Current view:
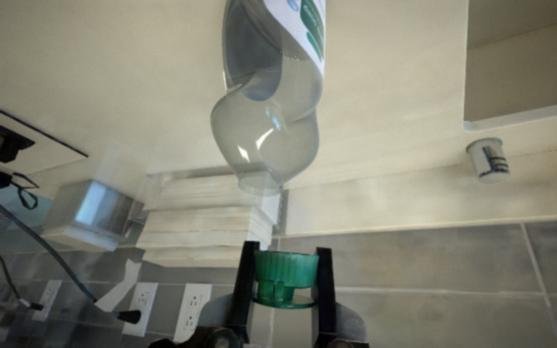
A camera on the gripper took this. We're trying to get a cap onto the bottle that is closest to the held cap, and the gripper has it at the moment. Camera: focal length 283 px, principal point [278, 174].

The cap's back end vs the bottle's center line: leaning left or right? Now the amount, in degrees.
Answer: Right, 1 degree
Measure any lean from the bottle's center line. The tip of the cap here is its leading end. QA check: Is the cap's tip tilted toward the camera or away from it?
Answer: The tip is tilted 14° toward the camera.
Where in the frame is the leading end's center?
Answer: [286, 252]
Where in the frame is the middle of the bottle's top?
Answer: [261, 179]
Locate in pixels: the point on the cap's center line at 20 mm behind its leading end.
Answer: [282, 299]
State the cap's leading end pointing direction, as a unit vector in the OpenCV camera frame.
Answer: [0.09, -0.96, 0.25]
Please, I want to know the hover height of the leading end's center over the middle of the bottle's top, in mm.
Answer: 36.1 mm
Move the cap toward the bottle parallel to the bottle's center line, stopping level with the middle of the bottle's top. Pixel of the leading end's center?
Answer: [291, 181]
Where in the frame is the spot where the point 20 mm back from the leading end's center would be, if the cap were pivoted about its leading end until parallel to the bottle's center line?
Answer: [282, 300]
